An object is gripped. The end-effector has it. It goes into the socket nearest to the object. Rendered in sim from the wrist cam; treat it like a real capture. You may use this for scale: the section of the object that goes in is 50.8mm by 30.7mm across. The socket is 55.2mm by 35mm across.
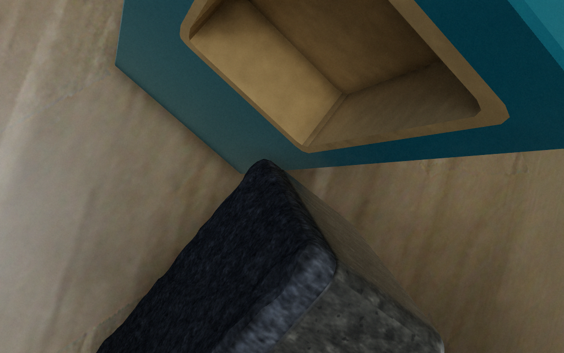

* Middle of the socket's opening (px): [296, 65]
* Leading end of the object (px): [339, 230]
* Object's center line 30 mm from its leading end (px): [240, 343]
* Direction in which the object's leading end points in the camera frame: [0.64, -0.76, -0.12]
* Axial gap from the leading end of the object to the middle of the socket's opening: 13.8 mm
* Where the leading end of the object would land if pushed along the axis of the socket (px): [379, 174]
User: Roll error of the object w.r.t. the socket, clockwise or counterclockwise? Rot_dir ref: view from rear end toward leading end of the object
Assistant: Clockwise
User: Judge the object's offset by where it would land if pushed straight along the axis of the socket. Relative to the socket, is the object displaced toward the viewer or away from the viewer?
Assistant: Away from the viewer
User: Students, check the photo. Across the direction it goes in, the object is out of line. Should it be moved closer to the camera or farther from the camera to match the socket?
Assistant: Closer
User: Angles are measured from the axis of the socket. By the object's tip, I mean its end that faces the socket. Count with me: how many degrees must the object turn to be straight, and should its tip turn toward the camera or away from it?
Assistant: 21 degrees, away from the camera.
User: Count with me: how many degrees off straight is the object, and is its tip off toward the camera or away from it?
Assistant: 21 degrees, toward the camera.
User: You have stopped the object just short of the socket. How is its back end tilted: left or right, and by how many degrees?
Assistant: Left, 3°
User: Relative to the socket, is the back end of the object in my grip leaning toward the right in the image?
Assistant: No
